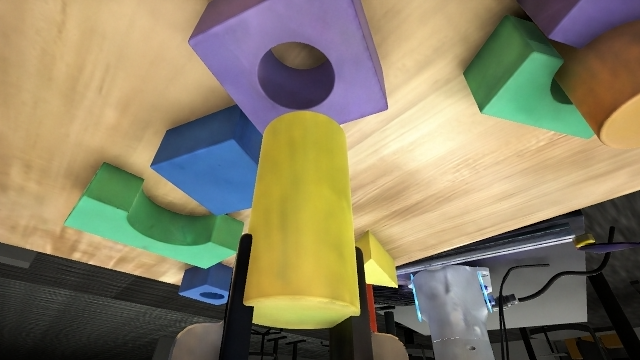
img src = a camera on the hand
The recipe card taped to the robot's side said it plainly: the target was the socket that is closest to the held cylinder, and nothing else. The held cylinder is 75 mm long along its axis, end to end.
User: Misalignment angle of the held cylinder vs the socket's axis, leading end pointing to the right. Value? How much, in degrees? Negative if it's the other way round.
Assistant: -2
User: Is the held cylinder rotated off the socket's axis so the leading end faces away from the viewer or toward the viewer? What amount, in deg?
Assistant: 0 degrees
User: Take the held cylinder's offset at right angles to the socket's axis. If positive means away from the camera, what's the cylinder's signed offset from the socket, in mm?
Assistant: +9 mm
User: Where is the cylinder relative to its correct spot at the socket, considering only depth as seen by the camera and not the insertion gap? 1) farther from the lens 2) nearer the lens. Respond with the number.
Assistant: 1
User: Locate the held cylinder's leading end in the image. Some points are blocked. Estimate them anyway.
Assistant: [304, 142]
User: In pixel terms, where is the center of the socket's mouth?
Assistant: [296, 79]
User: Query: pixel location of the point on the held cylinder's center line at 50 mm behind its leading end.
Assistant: [300, 242]
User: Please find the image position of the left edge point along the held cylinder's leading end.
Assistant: [262, 138]
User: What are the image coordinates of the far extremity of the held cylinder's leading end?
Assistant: [301, 168]
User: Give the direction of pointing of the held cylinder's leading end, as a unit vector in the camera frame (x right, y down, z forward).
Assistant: [0.00, -0.80, 0.60]
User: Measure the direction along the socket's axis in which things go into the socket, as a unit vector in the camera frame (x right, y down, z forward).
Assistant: [0.03, -0.80, 0.60]
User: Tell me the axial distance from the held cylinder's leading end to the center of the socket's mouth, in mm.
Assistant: 35 mm
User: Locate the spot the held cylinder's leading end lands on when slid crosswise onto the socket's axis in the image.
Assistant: [290, 127]
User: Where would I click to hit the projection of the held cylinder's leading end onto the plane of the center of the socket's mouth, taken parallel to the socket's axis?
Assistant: [308, 94]
